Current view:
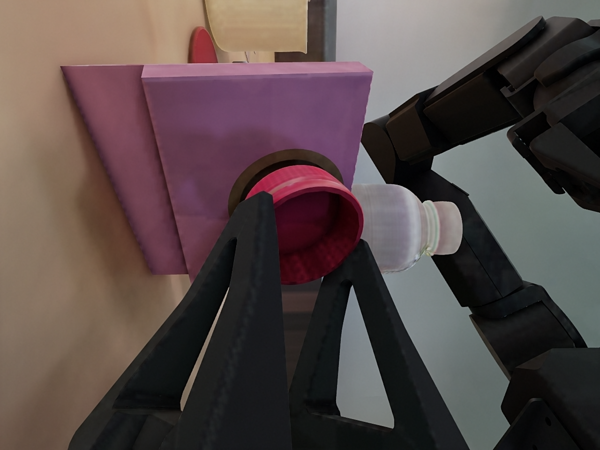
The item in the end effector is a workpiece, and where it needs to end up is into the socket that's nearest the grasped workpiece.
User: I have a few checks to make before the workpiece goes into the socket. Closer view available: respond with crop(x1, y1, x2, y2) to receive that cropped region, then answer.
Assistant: crop(160, 50, 390, 280)
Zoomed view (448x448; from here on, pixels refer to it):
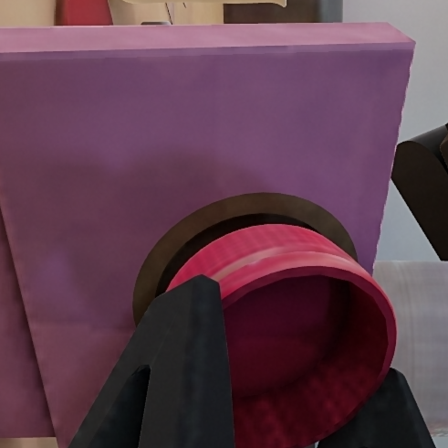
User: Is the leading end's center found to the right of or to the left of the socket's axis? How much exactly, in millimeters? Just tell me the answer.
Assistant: 0.1 mm left
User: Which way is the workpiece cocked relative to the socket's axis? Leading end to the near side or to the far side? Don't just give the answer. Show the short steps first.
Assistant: If it were straight, the workpiece would be seen about 41° from end-on
It's seen about 39° from end-on
Its tail end leans 41 - 39 = 2° to the near side, so its leading end points to the far side
So: far side
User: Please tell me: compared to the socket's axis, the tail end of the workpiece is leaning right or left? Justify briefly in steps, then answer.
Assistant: Leading end at (256, 314)
10 mm back along its center line: (273, 345)
If it were straight, that would be at (270, 348)
The difference has a component of 4.3 px right
At about 5.55 px/mm, that's 4.3 / 5.55 = 0.8 mm
Its tail end leans asin(0.8 / 10) = 5° that way, so its leading end points left
So: right
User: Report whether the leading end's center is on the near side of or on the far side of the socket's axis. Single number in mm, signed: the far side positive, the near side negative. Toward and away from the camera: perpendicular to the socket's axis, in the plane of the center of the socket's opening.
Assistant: -10.4
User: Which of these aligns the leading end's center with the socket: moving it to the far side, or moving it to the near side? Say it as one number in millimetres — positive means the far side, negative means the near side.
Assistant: +10.4
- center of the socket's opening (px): (250, 298)
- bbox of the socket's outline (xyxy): [154, 213, 339, 369]
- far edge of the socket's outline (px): (276, 360)
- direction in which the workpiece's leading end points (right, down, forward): [-0.33, -0.58, 0.75]
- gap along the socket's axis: 18.0 mm
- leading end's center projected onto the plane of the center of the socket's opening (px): (234, 263)
